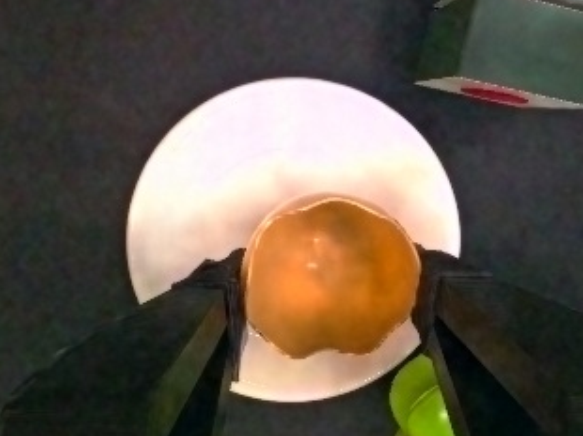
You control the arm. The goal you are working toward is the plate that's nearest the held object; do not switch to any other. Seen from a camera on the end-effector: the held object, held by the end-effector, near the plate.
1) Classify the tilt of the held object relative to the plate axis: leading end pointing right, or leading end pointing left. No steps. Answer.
left

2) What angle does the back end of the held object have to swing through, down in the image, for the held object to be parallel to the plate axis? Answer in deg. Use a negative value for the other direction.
-10.8

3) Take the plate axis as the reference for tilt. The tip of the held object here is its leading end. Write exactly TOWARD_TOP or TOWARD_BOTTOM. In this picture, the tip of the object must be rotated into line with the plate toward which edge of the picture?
TOWARD_BOTTOM

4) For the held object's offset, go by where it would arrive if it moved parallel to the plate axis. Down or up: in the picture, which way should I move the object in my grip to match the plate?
down
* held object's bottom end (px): (313, 236)
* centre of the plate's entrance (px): (295, 249)
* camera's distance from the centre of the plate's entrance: 16.1 cm
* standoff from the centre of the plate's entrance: 0.58 cm
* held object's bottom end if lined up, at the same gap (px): (296, 254)
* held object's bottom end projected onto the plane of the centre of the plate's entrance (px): (311, 231)
